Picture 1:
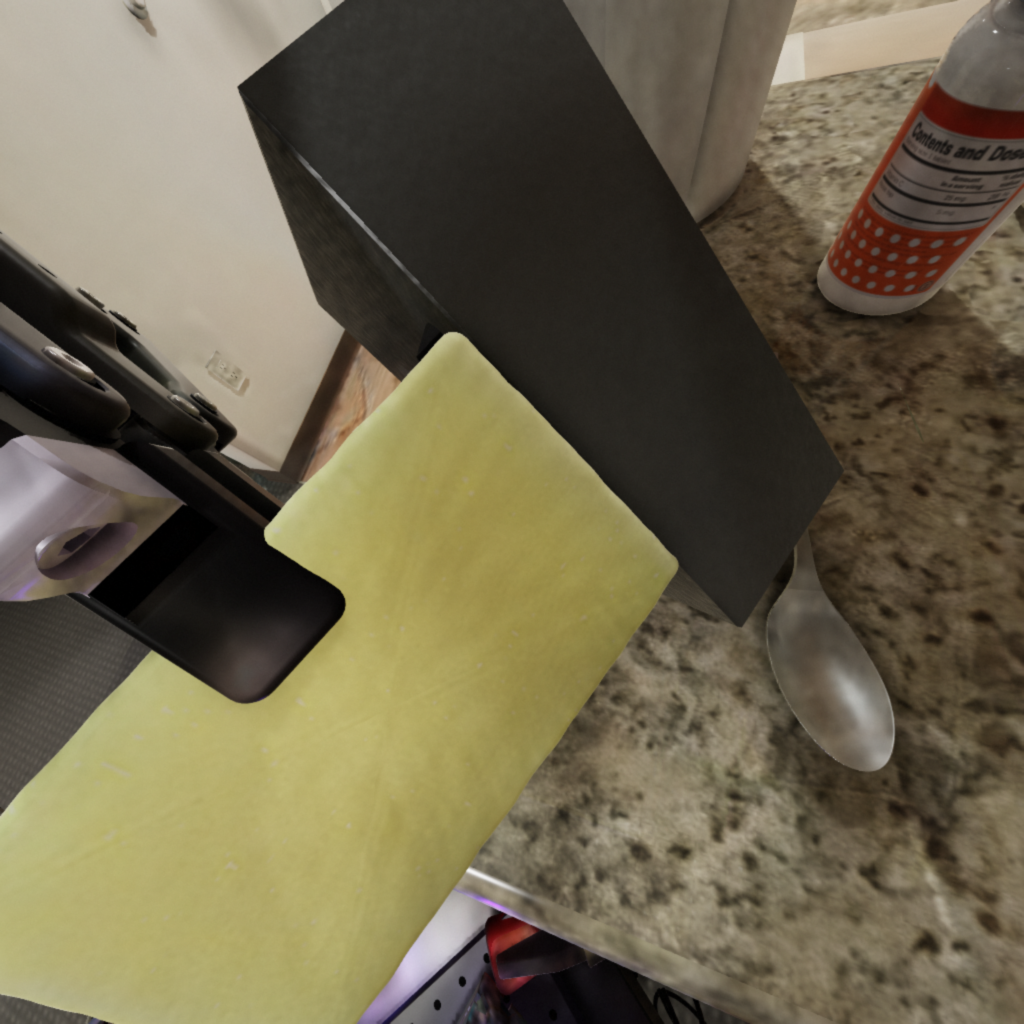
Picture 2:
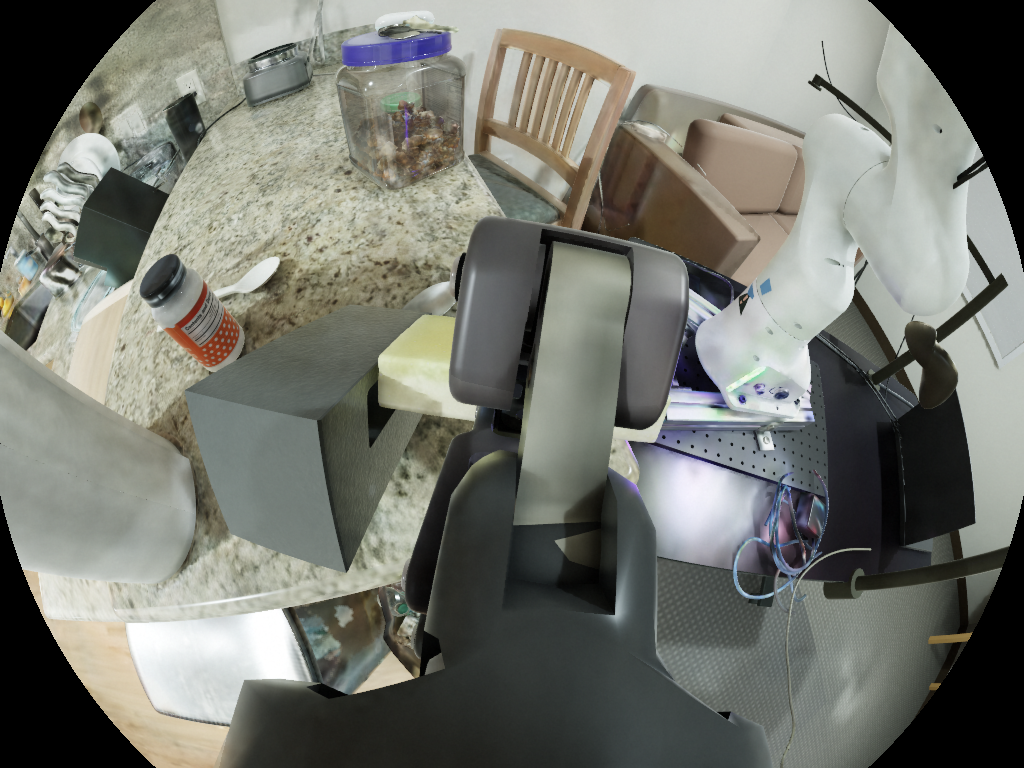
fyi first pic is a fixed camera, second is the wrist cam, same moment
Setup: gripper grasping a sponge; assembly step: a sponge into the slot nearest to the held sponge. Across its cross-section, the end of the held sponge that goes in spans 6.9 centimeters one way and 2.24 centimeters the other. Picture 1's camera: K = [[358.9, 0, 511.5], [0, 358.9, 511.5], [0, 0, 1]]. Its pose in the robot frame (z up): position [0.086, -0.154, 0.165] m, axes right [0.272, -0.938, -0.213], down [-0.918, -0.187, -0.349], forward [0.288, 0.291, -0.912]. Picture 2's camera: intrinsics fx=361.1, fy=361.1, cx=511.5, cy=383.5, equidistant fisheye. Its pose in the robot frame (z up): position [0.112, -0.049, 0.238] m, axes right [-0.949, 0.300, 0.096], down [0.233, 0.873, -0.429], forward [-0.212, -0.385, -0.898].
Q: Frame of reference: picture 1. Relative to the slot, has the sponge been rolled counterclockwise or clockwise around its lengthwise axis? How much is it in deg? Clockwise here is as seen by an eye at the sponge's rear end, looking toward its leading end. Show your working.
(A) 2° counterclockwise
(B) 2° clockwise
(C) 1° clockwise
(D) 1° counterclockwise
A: Across its leading end, its midline runs from (449, 344) to (653, 552)
Matched to the slot, that would run from (450, 342) to (650, 551)
So it's rolled about 2° counterclockwise
Final answer: A

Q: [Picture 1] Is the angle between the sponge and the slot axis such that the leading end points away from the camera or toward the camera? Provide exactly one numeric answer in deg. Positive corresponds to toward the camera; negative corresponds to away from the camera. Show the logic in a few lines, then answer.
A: If it were straight, the sponge would be seen about 70° from end-on
It's seen about 70° from end-on
Its rear end leans 70 - 70 = 0°
Final answer: 0

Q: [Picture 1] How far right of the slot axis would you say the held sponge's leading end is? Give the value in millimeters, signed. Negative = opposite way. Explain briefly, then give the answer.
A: Leading end at (564, 461), slot at (529, 450)
Gap along the axis ≈ 1.1 mm
Pushed straight in, it lands at (567, 457)
Its miss has a component of 33.6 px right
Scale that way ≈ 4.11 px/mm
Offset = 33.6 / 4.11 = 8.2 mm
Final answer: 8.2

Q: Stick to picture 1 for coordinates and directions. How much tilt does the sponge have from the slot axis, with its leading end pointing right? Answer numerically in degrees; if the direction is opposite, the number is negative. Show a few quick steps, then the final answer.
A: Leading end at (564, 461)
50 mm back along its center line: (416, 643)
If it were straight, that would be at (416, 643)
The difference has a component of 0.4 px left
At about 4.89 px/mm, that's 0.4 / 4.89 = 0.1 mm
Its rear end leans asin(0.1 / 50) = 0° that way
Final answer: 0

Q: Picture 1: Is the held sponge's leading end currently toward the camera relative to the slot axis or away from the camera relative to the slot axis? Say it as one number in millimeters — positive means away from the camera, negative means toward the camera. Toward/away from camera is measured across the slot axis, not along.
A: -13.4
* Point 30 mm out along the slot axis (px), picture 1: (455, 539)
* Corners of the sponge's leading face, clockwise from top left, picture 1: (459, 320), (687, 561), (626, 545), (441, 361)
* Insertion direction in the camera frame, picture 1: [0.63, -0.77, 0.15]
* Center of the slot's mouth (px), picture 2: (395, 385)
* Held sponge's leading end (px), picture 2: (401, 352)
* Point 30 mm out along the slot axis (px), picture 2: (457, 394)
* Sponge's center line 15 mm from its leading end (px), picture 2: (432, 356)
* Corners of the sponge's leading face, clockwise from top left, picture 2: (375, 355), (420, 313), (418, 351), (376, 406)
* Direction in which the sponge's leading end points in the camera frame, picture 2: [-0.99, -0.14, -0.04]
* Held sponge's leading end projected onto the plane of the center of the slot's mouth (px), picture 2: (398, 352)

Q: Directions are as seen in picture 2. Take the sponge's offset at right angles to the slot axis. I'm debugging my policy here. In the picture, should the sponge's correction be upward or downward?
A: Downward

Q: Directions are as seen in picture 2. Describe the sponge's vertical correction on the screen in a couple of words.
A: Move it down
